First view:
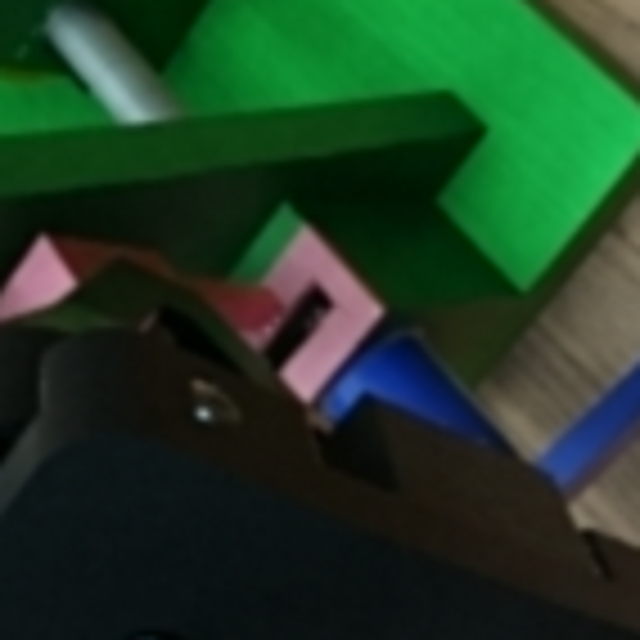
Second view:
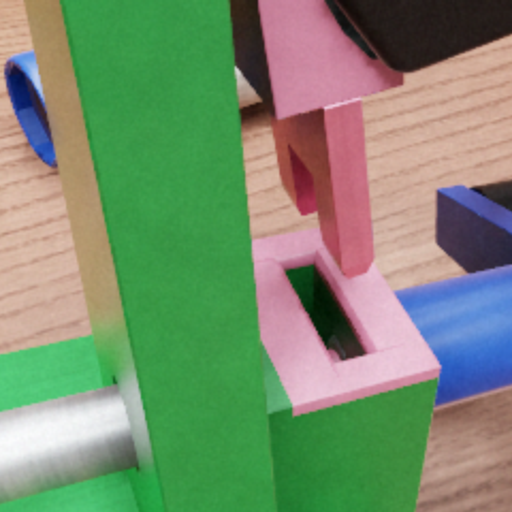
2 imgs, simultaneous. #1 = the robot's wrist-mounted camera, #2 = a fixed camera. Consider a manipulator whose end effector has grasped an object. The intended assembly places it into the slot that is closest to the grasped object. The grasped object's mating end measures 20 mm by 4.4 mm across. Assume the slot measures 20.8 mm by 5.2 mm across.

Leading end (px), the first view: [248, 342]
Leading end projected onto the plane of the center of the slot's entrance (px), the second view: [325, 300]
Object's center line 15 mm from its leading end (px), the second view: [314, 128]
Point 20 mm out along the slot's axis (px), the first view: [208, 346]
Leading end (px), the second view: [328, 235]
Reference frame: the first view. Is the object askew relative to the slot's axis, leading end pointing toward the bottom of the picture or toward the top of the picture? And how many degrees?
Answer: 7 degrees down
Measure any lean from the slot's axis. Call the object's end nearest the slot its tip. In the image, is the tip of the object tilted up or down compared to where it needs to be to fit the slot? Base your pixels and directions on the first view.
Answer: down
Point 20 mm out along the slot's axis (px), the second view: [328, 175]
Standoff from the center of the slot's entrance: 10.9 mm
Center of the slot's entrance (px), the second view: [323, 303]
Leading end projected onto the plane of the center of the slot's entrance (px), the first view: [290, 338]
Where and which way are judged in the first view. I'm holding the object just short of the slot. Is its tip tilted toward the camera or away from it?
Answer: Toward the camera.
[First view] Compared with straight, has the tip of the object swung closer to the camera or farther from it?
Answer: closer
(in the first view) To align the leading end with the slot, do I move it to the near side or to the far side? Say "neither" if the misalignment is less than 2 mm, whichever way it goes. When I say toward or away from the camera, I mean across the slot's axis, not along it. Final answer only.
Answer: neither
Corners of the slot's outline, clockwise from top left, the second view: [277, 259], [315, 252], [373, 349], [332, 360]
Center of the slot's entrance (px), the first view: [287, 337]
